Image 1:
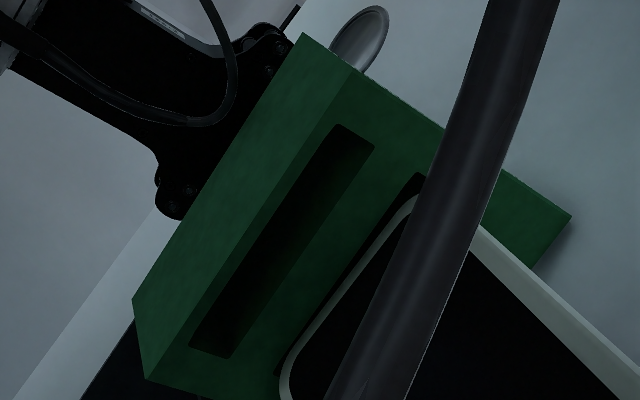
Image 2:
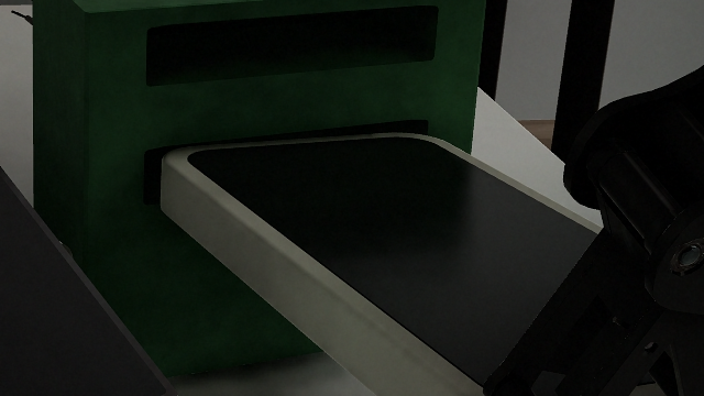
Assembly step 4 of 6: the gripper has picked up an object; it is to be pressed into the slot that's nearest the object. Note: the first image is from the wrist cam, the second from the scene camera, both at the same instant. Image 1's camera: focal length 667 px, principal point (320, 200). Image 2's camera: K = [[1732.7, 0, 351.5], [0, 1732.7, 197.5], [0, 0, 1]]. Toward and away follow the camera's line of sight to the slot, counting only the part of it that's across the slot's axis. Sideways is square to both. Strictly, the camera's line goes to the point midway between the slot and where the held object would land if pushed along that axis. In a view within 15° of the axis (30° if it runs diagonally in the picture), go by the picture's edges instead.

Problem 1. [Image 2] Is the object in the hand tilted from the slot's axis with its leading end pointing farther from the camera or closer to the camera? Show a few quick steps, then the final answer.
If it were straight, the object would be seen about 33° from end-on
It's seen about 30° from end-on
Its tail end leans 33 - 30 = 3° closer to the camera, so its leading end points farther from the camera
Answer: Farther
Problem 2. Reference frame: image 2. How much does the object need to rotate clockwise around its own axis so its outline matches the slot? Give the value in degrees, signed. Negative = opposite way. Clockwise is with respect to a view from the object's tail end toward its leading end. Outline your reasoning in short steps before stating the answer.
Across its leading end, its midline runs from (289, 187) to (292, 138)
Matched to the slot, that would run from (290, 187) to (291, 138)
So it's rolled about 2° clockwise
Answer: -2
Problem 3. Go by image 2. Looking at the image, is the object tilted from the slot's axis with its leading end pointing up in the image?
No
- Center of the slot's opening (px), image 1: (358, 284)
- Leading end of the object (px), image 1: (359, 287)
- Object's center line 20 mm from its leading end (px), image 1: (382, 324)
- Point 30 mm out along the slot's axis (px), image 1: (400, 344)
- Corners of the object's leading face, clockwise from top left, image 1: (407, 195), (438, 215), (315, 373), (282, 358)
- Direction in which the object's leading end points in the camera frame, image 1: [-0.27, -0.39, 0.88]
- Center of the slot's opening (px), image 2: (290, 160)
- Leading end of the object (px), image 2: (290, 163)
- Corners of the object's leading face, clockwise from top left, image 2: (172, 146), (404, 130), (400, 178), (170, 197)
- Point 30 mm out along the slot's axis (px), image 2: (342, 205)
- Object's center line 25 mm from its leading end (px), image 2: (334, 192)
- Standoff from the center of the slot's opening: 1.0 mm
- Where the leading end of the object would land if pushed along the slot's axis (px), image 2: (288, 161)
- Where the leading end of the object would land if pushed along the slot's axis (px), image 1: (358, 285)
